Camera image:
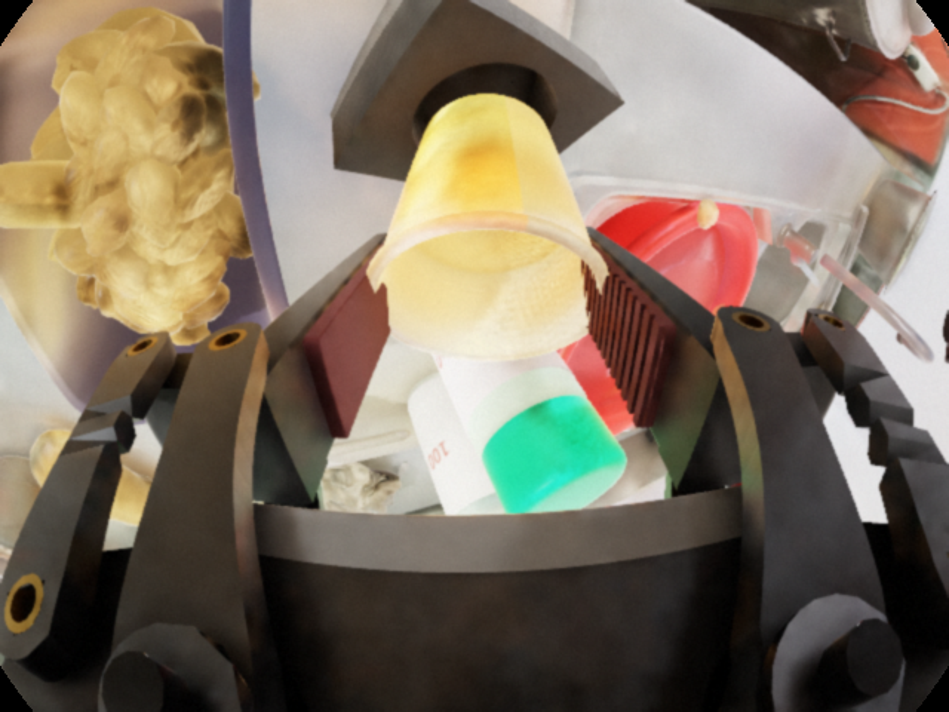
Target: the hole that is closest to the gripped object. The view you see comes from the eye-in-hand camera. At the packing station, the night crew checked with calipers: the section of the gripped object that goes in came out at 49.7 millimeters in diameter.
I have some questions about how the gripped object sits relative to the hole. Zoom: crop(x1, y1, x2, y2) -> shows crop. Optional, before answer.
crop(230, 60, 640, 470)
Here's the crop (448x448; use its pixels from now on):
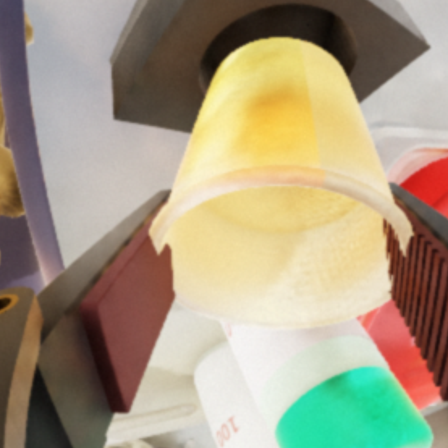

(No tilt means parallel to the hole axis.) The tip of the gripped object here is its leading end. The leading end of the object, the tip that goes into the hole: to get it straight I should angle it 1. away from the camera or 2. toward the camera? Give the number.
2

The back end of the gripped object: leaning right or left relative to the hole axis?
left

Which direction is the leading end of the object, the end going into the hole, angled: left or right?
right

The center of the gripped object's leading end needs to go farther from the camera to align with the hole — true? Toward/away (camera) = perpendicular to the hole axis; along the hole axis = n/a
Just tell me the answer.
no
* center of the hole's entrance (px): x=280, y=67
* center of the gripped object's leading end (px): x=280, y=94
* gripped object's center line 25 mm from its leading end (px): x=280, y=140
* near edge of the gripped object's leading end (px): x=262, y=37
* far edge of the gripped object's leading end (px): x=295, y=144
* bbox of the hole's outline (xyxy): [199, 4, 357, 118]
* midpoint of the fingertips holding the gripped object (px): x=278, y=220
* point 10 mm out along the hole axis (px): x=287, y=87
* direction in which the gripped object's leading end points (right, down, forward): [0.02, -0.90, 0.44]
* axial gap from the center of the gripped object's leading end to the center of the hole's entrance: 11.0 mm
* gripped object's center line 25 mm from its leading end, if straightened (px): x=300, y=152
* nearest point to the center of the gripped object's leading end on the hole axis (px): x=288, y=89
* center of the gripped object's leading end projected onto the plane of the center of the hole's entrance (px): x=272, y=73
